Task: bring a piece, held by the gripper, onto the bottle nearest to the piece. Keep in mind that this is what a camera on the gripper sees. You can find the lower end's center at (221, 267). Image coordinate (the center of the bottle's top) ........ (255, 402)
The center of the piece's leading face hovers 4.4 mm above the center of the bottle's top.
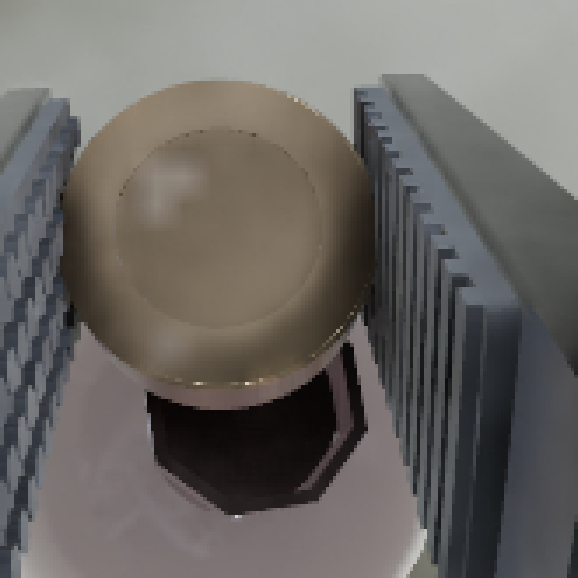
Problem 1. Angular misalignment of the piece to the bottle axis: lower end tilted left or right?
Right

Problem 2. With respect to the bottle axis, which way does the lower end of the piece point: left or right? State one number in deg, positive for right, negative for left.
5

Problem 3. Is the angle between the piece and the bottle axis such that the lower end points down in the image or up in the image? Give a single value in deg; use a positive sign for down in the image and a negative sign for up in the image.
0

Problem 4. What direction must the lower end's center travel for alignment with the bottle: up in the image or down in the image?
Down

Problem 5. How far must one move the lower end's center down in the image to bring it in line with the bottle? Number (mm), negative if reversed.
13.2

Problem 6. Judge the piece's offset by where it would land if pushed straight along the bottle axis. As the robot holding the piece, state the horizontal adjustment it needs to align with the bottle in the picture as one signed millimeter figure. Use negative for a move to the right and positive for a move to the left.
-4.0 mm

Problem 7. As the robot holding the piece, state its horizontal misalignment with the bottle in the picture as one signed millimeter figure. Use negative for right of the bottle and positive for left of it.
+4.0 mm

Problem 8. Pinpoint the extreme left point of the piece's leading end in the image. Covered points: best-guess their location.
(79, 265)

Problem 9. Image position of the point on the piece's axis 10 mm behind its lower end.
(219, 239)

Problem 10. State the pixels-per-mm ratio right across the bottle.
9.7

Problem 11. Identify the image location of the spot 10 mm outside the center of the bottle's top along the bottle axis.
(266, 389)

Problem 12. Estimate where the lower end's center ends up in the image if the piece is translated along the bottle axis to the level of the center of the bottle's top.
(218, 277)

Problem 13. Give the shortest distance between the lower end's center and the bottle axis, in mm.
13.7
